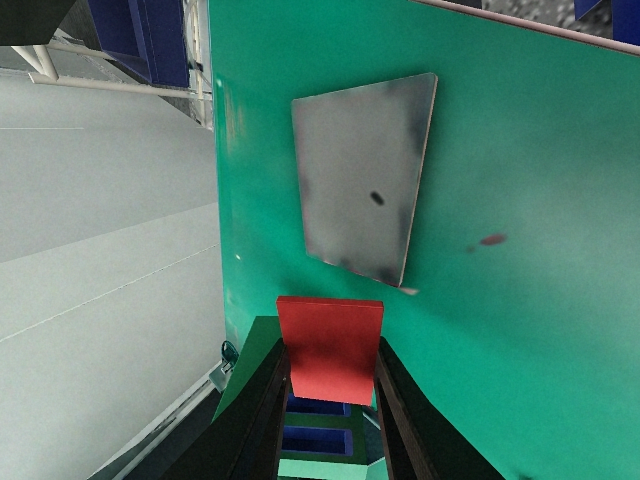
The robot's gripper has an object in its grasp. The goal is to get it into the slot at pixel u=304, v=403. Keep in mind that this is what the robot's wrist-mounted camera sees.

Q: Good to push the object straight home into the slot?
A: No. Roll the object 3.6 degrees counterclockwise, as seen from its rear end. Move the object 15.0 mm left and 3.8 mm away from the camera. Then push it straight in.
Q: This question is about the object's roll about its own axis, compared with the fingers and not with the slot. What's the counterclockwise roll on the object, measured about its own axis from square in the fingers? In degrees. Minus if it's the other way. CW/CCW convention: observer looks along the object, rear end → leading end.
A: -5.0
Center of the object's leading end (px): (332, 397)
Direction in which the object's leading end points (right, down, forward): [0.05, 0.88, 0.46]
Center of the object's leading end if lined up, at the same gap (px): (303, 393)
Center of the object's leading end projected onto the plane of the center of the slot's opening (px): (332, 407)
